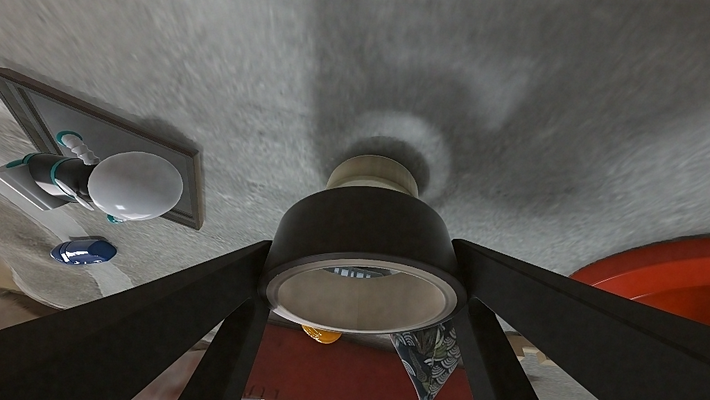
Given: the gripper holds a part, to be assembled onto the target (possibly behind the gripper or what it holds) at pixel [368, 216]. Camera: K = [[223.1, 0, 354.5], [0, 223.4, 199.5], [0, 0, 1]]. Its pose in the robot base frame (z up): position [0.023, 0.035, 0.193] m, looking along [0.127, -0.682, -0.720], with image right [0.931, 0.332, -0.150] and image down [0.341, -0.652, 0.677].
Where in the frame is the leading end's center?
(361,246)

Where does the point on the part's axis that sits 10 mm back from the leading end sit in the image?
(360,279)

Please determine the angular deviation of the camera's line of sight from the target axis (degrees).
47

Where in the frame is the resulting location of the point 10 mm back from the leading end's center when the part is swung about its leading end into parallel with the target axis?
(356,278)

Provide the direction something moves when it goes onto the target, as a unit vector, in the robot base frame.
[0.00, 0.00, -1.00]

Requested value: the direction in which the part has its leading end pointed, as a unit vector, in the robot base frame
[-0.11, 0.00, -0.99]

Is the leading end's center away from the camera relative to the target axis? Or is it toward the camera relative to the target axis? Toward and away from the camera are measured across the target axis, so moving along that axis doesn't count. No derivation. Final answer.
Away

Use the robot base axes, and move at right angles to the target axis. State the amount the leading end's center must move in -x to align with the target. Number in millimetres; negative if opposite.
-0.1

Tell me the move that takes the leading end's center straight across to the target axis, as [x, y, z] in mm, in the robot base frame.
[0.1, 1.9, 0.0]

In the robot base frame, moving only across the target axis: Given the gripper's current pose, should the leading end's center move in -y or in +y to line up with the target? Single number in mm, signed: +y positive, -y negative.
1.9

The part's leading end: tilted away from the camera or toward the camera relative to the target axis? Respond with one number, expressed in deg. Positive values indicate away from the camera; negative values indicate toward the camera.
-1

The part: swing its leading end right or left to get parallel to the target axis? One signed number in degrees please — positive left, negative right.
-6

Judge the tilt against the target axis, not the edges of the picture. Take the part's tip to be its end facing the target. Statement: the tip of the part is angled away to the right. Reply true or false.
false
